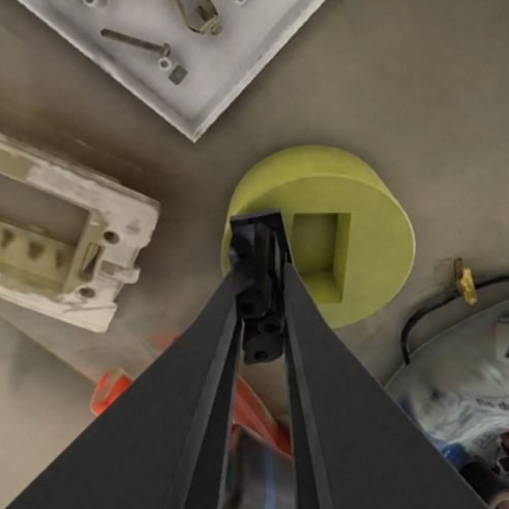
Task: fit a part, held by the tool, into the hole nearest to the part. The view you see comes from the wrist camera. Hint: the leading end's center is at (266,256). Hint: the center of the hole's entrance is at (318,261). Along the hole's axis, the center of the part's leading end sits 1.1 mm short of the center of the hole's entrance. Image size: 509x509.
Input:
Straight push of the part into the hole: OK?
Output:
No. Turn the part 12° clockwise, as seen from its back end. Move the part 19.2 mm to the right and 6.2 mm further from the camera. Then push it straight in.
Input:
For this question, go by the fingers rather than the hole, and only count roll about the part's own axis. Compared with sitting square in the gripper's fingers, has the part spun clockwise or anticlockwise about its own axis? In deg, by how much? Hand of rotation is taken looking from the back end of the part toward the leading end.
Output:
12° anticlockwise
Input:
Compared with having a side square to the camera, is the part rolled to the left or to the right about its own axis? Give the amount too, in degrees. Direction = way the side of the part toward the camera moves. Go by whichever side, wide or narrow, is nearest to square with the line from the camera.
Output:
11° left
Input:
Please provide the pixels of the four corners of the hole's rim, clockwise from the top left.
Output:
(292,213), (352,212), (341,303), (288,304)
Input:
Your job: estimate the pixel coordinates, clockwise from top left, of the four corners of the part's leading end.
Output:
(228,216), (281,206), (300,291), (253,299)
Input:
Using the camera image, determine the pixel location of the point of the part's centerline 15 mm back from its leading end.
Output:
(266,291)
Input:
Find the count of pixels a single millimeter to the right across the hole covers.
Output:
2.6
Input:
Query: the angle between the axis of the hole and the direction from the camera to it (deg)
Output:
44
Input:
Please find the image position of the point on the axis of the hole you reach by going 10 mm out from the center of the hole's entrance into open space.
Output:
(323,283)
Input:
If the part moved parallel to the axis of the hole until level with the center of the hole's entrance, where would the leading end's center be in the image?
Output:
(266,253)
